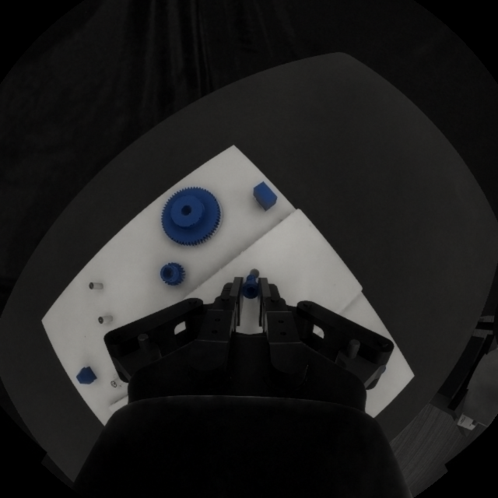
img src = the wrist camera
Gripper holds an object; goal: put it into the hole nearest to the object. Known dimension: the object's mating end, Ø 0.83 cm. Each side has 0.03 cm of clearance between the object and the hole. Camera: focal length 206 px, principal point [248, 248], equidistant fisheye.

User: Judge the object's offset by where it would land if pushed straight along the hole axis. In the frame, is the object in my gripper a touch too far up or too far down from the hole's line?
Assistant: down
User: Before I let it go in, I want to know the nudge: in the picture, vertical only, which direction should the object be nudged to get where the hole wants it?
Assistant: Up
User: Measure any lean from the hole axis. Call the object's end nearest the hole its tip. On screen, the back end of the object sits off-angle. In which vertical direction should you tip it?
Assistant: Up
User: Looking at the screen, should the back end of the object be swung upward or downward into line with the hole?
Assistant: upward
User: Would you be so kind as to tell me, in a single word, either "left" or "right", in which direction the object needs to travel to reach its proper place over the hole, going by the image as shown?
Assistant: right
